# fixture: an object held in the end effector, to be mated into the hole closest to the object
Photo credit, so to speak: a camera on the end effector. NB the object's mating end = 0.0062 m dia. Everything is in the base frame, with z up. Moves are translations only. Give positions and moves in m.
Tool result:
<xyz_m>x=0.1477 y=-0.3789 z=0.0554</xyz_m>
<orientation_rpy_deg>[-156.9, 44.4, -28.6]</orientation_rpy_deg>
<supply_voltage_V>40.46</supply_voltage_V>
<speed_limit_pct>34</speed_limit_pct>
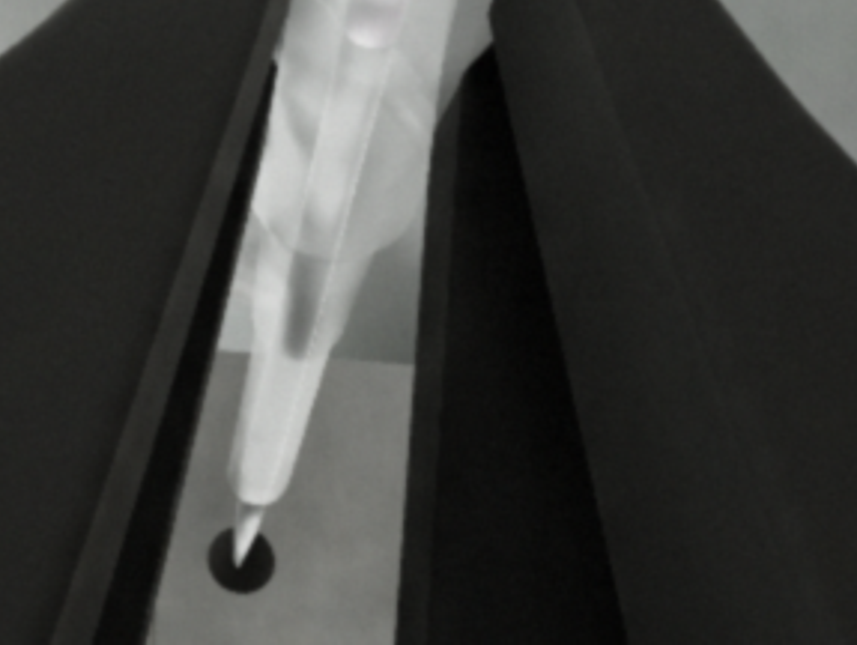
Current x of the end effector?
0.1477
